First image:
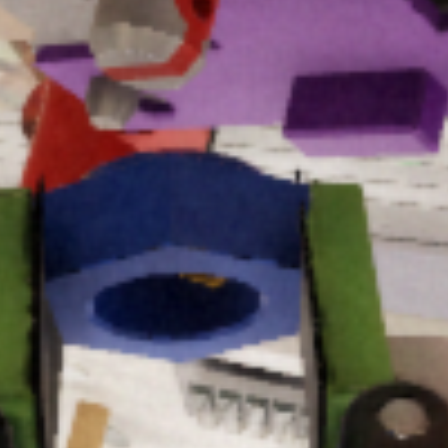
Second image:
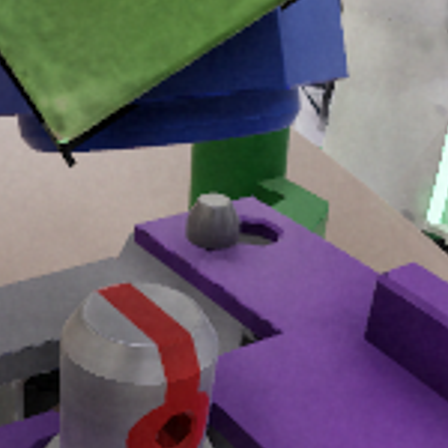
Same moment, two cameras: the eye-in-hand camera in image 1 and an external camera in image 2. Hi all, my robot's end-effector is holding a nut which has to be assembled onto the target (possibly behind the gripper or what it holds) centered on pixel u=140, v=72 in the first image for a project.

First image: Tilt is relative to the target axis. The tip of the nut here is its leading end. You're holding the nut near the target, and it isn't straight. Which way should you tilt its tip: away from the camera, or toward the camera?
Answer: toward
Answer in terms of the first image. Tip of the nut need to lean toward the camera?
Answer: Yes
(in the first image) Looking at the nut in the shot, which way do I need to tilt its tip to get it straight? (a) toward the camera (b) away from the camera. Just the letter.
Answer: a
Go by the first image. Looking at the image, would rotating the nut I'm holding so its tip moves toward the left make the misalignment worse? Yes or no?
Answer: Yes
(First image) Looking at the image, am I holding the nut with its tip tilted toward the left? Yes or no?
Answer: Yes
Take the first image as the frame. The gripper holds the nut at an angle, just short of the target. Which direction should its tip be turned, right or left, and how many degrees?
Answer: Right, 13.8 degrees
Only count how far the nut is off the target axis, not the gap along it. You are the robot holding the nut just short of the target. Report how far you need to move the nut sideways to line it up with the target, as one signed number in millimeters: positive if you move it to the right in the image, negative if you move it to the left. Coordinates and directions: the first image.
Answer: -8.1 mm
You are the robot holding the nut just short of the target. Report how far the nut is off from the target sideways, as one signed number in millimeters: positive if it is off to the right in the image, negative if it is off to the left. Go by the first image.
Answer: +8.1 mm
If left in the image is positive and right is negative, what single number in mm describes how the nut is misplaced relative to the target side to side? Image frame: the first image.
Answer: -8.1 mm
